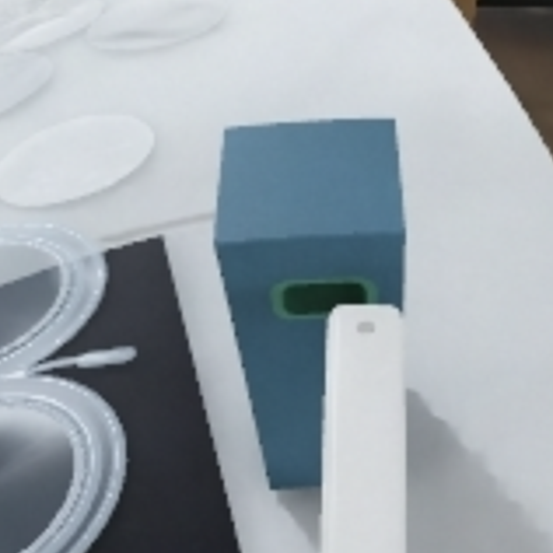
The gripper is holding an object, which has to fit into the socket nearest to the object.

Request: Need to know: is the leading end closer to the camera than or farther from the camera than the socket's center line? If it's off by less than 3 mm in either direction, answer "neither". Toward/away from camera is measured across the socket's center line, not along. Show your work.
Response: Leading end at [366, 310], socket at [324, 298]
Gap along the axis ≈ 9.1 mm
Pushed straight in, it lands at [364, 275]
Its miss has a component of 21.9 px closer to the camera
Scale that way ≈ 3.77 px/mm
Offset = 21.9 / 3.77 = 5.8 mm
Final answer: closer

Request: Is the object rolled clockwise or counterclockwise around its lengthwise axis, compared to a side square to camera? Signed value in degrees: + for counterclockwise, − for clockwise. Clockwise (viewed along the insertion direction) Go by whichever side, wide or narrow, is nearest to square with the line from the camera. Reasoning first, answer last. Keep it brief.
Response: Across its leading end, its midline runs from [332, 310] to [399, 311]
Square to the camera, that would run from [332, 310] to [399, 311]
So it's rolled about 0°
Final answer: 0

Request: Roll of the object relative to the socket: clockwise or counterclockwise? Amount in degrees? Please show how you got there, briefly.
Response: Across its leading end, its midline runs from [332, 310] to [399, 311]
Matched to the socket, that would run from [332, 311] to [399, 310]
So it's rolled about 2° clockwise
Final answer: clockwise, 2 degrees

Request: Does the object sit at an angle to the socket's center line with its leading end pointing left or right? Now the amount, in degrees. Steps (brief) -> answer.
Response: Leading end at [366, 310]
30 mm back along its center line: [364, 445]
If it were straight, that would be at [372, 447]
The difference has a component of 7.2 px left
At about 6.83 px/mm, that's 7.2 / 6.83 = 1.1 mm
Its rear end leans asin(1.1 / 30) = 2° that way, so its leading end points right
Final answer: right, 2 degrees

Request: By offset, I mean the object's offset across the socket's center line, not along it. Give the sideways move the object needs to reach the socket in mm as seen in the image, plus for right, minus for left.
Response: -6.8 mm

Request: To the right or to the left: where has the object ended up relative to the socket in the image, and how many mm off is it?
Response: To the right, 6.8 mm
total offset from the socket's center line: 9.0 mm
